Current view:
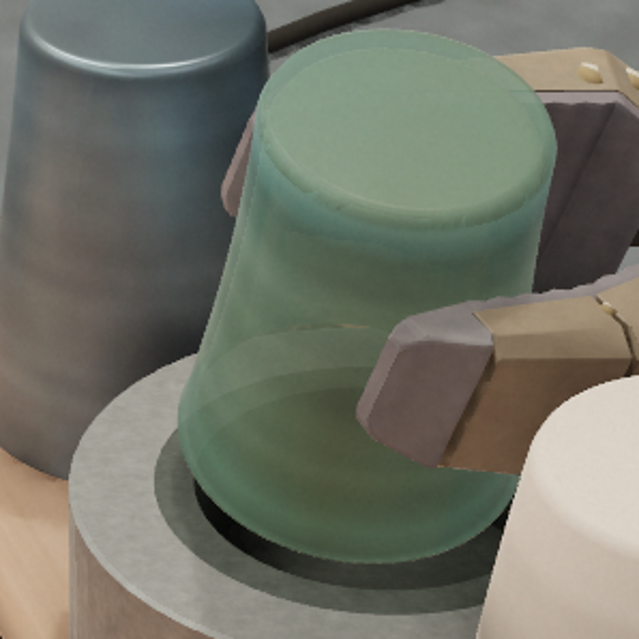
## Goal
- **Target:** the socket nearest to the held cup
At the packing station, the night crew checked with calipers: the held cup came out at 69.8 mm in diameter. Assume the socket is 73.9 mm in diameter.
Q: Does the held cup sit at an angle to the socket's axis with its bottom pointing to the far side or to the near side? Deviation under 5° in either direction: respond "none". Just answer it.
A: Far side
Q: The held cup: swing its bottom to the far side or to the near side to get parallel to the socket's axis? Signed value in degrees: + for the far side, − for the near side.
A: -12.3
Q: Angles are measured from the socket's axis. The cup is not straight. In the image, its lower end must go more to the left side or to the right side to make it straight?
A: right
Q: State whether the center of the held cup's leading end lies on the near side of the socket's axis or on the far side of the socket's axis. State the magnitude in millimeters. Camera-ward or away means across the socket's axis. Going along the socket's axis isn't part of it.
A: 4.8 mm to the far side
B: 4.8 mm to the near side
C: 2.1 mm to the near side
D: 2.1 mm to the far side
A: D
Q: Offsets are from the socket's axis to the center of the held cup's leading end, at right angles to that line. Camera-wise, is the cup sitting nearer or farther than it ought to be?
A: farther
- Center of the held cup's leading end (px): [349, 437]
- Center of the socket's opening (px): [376, 484]
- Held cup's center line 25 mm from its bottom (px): [365, 348]
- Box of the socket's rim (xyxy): [194, 387, 561, 590]
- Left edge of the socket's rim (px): [194, 474]
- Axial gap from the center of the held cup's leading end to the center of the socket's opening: 9.5 mm
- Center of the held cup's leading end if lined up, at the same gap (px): [378, 444]
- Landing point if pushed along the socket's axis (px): [347, 476]
